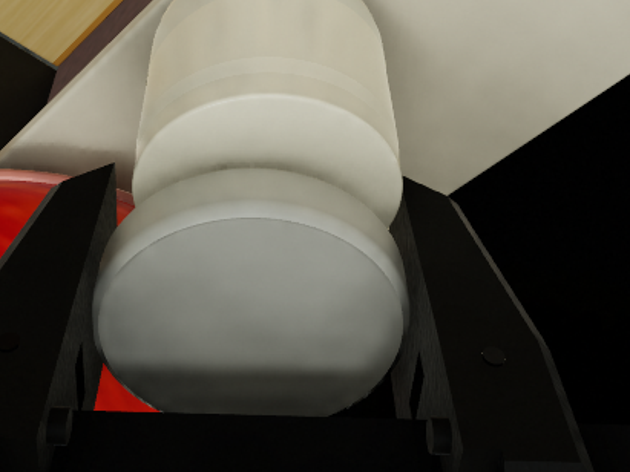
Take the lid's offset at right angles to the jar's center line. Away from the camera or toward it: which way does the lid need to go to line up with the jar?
toward
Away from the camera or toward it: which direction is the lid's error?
Away from the camera.
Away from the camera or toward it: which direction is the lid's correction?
Toward the camera.
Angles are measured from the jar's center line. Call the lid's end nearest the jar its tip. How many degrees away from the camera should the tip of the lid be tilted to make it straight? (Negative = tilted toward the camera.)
-8°
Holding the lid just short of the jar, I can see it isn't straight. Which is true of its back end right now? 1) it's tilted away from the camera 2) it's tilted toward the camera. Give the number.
2
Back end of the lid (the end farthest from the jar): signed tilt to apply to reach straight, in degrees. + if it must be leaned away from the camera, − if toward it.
8°
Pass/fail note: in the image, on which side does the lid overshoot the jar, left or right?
Left
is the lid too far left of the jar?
yes
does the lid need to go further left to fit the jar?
no
